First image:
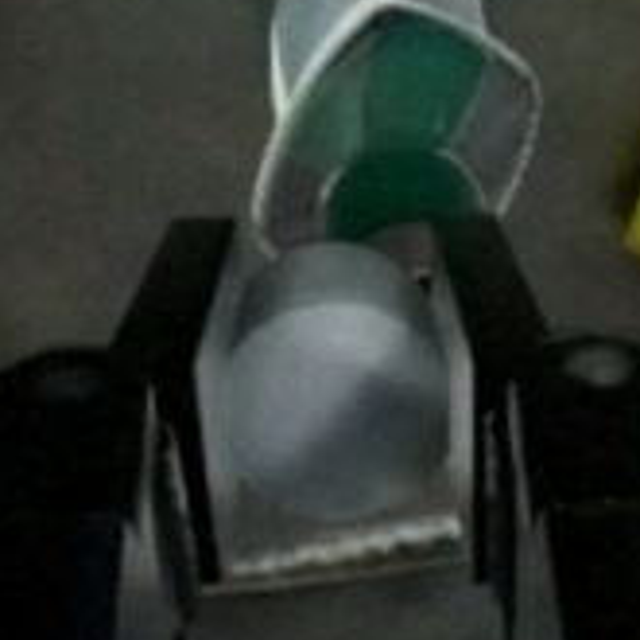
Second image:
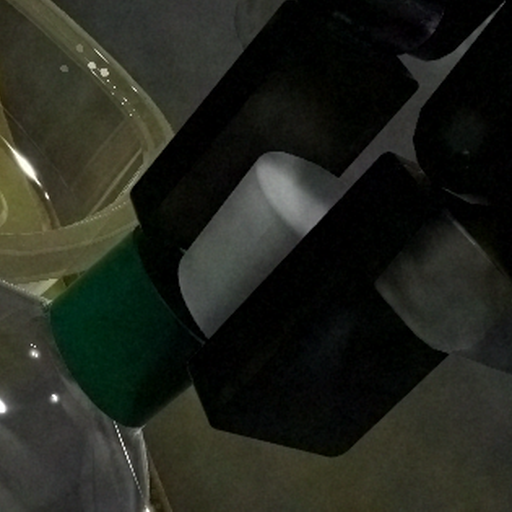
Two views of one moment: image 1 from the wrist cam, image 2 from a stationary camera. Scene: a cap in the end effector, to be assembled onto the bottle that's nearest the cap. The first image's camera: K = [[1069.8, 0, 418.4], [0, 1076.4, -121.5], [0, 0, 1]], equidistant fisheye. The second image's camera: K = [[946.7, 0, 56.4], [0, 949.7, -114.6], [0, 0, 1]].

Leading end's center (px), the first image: (332, 342)
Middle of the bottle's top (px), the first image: (415, 291)
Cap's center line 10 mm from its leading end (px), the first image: (334, 379)
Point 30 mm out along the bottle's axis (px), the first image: (446, 475)
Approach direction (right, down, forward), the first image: [-0.10, -0.21, 0.97]
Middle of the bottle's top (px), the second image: (183, 286)
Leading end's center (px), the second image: (252, 319)
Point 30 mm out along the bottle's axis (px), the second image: (346, 146)
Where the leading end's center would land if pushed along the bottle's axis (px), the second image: (216, 349)
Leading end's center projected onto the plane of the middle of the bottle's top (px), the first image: (331, 308)

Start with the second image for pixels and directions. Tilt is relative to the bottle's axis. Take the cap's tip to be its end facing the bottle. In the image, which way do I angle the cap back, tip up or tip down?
Tip up

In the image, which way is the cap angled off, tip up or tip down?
Tip down

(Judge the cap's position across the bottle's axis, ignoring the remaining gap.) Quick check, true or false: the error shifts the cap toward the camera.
True

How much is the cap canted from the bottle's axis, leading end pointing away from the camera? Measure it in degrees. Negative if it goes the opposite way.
11.6

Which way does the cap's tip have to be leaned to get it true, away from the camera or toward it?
Toward

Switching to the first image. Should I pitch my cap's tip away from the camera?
No.
